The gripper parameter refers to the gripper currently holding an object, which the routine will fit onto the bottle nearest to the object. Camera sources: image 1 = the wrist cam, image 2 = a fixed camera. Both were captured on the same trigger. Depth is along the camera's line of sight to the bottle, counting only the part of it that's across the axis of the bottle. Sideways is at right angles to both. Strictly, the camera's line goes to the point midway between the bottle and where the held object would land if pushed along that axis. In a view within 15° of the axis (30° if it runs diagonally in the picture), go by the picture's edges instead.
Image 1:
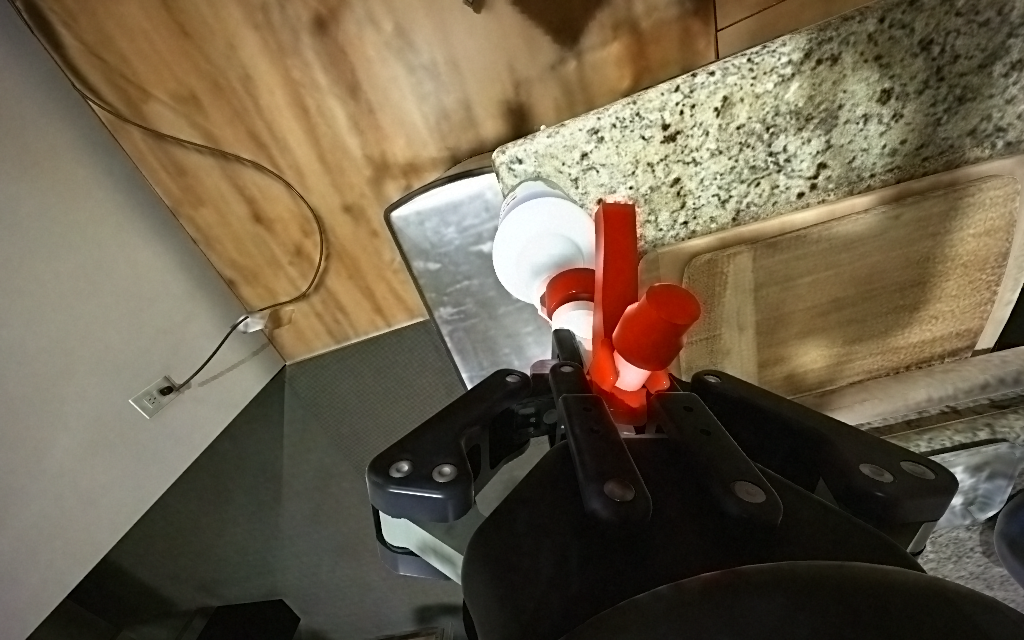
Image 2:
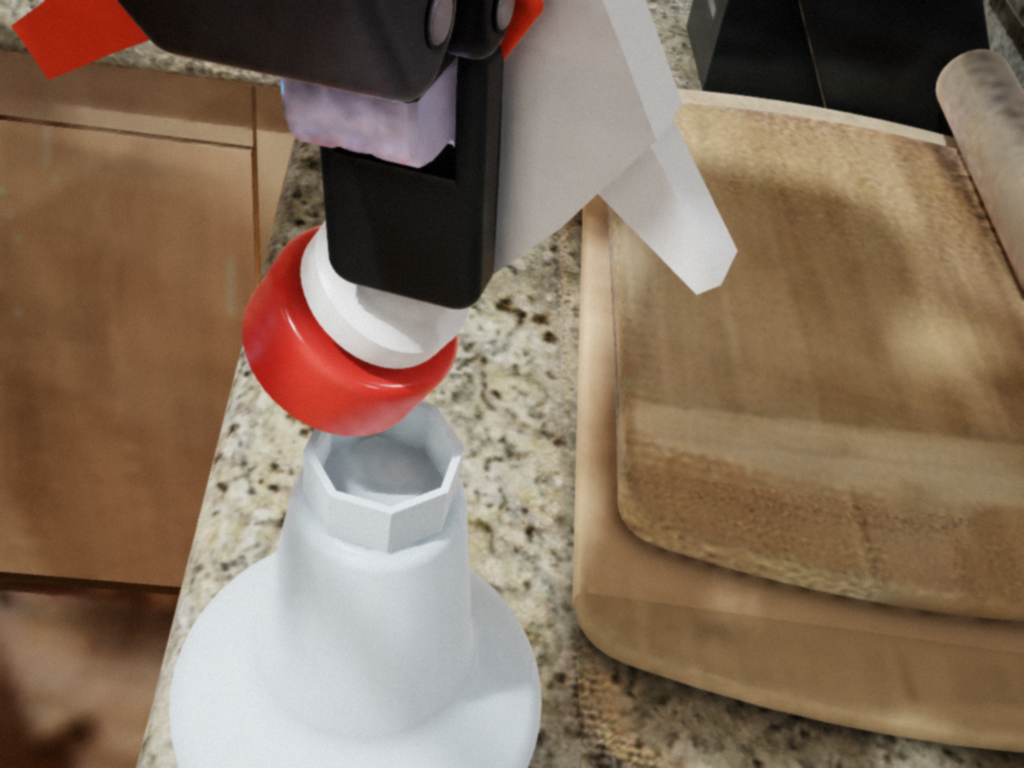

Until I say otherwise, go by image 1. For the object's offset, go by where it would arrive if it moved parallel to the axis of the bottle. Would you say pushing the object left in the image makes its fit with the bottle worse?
No
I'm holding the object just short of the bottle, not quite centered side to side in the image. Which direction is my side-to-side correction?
Leftward.
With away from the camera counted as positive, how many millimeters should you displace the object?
10 mm
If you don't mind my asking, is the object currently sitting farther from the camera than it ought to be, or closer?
closer
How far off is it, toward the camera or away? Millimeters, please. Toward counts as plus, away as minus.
+10 mm
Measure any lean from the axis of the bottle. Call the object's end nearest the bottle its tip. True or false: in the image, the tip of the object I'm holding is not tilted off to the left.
True
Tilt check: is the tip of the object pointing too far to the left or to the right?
right
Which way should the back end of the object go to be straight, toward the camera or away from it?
Toward the camera, by 23°.
